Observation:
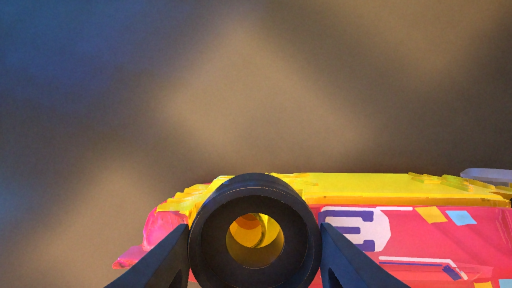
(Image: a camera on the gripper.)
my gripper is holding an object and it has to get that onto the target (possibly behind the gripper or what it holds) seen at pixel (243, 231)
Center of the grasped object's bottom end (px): [254, 223]
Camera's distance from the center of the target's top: 13.2 cm
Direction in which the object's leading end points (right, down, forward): [-0.01, -0.15, 0.99]
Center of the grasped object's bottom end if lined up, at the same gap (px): [242, 234]
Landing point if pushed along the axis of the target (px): [255, 220]

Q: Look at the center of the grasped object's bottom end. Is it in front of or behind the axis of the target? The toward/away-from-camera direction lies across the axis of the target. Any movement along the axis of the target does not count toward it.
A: In front

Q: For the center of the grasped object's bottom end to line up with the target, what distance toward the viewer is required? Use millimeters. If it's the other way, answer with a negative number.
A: -5.9

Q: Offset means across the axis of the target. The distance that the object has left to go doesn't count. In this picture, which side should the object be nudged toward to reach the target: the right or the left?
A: It should be nudged toward the left.

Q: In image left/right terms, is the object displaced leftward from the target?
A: No

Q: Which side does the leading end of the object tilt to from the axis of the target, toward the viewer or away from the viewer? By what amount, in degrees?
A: Toward, 6°
